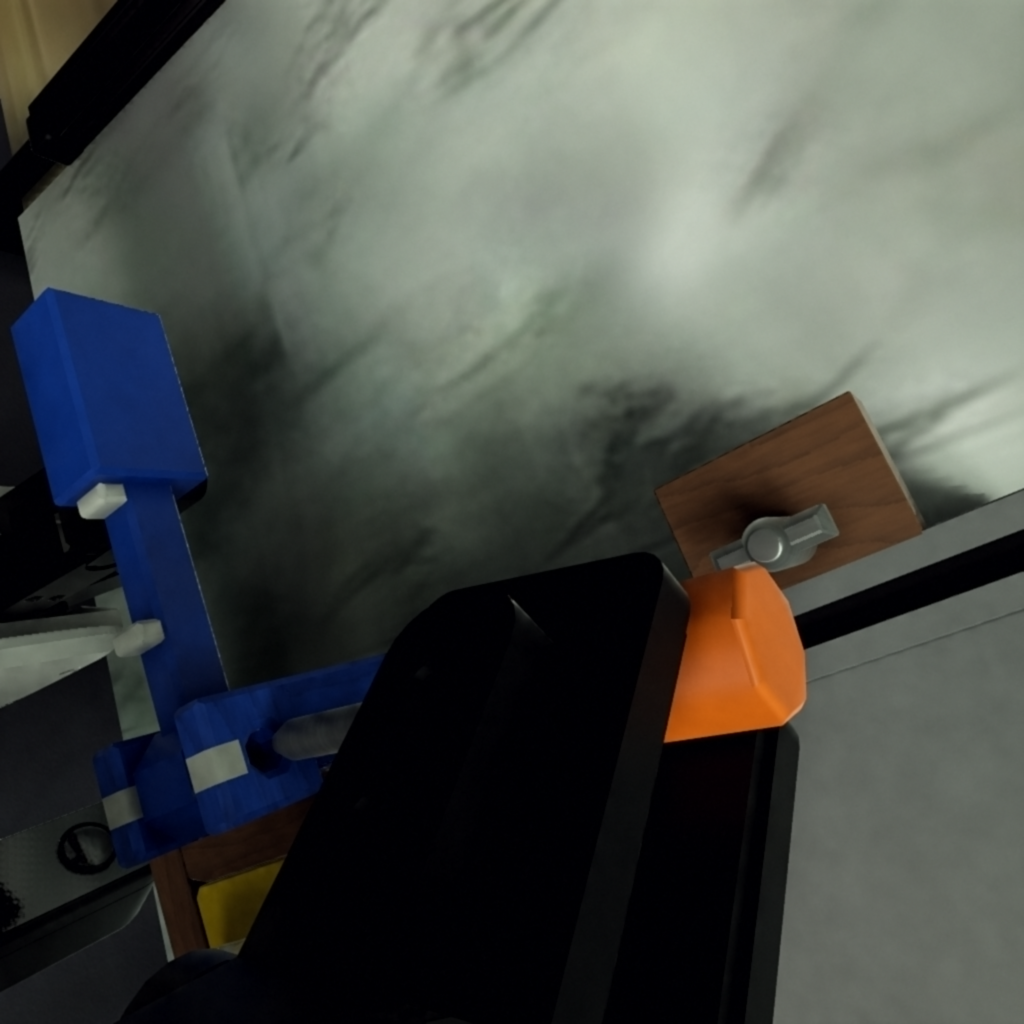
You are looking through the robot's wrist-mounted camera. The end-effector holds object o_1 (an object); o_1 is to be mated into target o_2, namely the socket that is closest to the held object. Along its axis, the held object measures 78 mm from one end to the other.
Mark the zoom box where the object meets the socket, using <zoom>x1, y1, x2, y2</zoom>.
<zoom>210, 650, 370, 810</zoom>
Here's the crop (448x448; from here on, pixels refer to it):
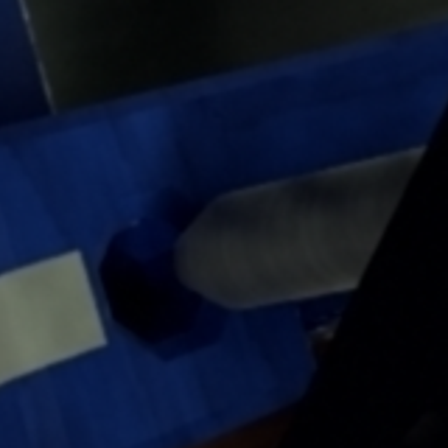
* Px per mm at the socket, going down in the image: 18.7
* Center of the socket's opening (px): (166, 271)
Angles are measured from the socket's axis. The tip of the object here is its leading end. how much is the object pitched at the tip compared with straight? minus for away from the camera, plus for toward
-5°
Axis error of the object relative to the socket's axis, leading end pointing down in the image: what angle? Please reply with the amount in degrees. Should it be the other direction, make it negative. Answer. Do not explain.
-7
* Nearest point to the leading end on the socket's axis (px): (188, 261)
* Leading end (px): (192, 259)
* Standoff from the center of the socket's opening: 1.9 mm
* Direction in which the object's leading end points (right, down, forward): [-0.78, 0.29, 0.56]
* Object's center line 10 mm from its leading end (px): (310, 234)
